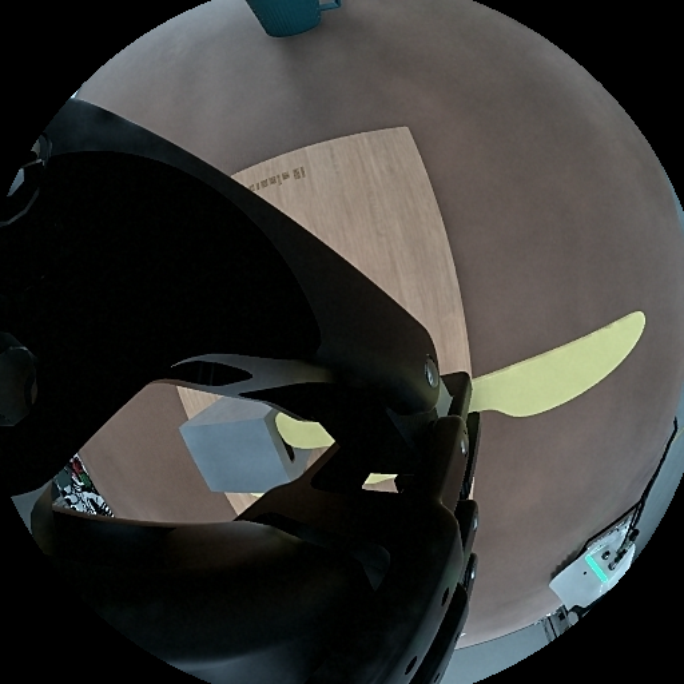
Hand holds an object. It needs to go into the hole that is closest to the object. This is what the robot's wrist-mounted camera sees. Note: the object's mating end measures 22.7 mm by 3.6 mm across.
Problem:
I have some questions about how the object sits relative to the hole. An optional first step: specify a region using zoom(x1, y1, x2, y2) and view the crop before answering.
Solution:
zoom(200, 380, 340, 520)
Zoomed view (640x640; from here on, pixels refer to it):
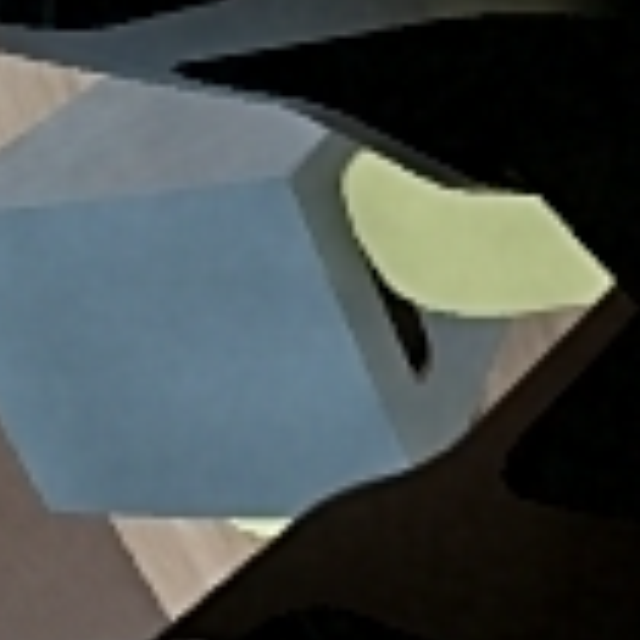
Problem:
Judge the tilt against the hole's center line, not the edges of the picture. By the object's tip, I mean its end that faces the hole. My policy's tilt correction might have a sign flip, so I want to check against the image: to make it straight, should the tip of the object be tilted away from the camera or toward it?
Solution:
The tip should be tilted toward the camera.
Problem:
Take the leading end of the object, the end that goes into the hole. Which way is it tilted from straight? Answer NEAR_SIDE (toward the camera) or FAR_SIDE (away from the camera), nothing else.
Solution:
FAR_SIDE
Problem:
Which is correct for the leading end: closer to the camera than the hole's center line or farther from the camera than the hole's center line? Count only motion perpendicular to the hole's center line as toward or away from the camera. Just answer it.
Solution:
closer
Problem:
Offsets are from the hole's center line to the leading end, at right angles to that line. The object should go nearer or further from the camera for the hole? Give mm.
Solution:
Further, 8.3 mm.
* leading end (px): (363, 235)
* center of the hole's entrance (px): (387, 274)
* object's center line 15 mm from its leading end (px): (470, 221)
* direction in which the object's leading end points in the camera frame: [-0.87, 0.29, 0.40]
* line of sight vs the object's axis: 48°
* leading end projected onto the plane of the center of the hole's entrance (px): (349, 237)
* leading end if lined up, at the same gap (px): (400, 273)
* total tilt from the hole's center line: 16°
